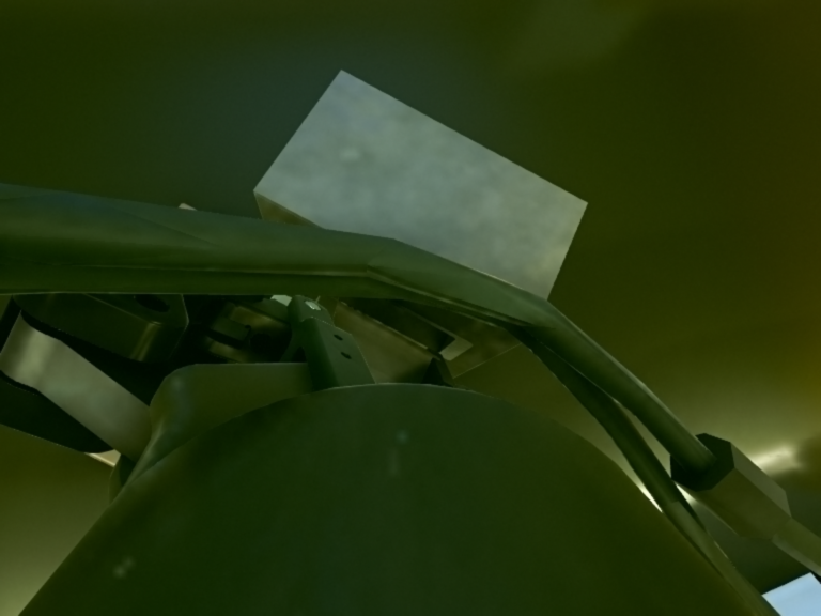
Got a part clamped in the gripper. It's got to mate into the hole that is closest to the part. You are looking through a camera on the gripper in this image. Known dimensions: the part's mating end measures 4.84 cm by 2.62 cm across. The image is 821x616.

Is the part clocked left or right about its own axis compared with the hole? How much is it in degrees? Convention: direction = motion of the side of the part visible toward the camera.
11° right
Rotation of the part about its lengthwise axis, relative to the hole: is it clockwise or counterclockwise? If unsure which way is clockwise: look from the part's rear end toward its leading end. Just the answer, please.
clockwise
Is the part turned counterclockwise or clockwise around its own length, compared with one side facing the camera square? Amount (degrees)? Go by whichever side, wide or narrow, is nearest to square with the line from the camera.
9° clockwise
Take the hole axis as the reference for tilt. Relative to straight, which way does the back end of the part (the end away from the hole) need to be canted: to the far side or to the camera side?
Far side
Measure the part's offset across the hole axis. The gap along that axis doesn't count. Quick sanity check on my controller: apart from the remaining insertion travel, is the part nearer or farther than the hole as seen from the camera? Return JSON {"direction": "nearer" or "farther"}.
{"direction": "nearer"}
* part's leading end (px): (379, 333)
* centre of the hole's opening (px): (389, 315)
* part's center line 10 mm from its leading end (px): (367, 355)
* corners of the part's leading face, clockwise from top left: (332, 292), (443, 358), (419, 367), (320, 309)
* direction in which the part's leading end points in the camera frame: [0.42, -0.83, 0.38]
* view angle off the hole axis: 74°
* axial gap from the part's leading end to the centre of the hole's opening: 10 mm
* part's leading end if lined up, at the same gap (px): (377, 337)
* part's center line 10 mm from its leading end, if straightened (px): (367, 355)
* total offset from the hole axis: 8 mm
